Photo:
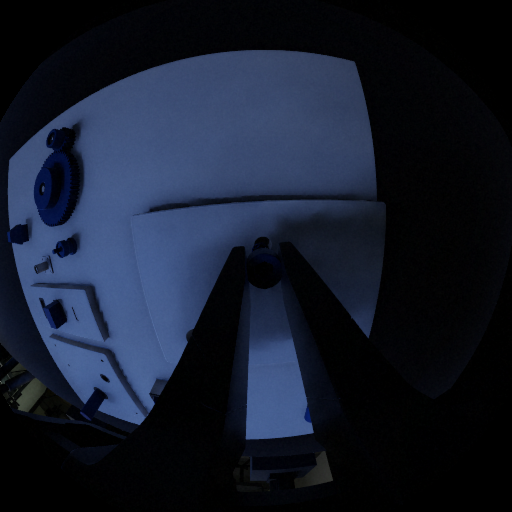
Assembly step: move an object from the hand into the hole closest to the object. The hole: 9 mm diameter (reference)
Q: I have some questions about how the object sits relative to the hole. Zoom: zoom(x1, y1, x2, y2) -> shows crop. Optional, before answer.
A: zoom(220, 190, 320, 290)
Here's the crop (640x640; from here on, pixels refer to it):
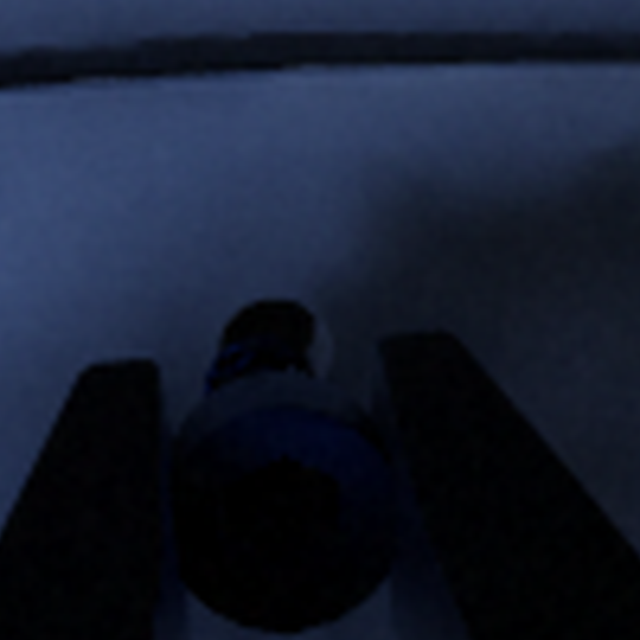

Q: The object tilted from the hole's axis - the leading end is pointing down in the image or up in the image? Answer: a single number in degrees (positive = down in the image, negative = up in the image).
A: -2

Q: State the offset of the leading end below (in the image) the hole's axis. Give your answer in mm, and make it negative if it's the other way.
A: +0.2

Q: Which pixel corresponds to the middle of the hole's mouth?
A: [275, 354]

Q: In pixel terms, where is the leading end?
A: [259, 386]

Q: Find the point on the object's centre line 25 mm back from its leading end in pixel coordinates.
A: [281, 503]

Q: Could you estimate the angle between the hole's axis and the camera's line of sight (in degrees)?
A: 12 degrees

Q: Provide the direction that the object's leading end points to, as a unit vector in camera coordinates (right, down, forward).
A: [-0.02, -0.28, 0.96]

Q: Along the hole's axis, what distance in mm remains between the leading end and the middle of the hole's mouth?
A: Hard to tell from nearly end-on: probably 8 to 19 mm. A side view would settle it.

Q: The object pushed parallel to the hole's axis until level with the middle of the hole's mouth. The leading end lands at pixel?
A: [254, 357]

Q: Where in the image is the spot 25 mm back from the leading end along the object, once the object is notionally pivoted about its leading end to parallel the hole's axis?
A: [278, 488]
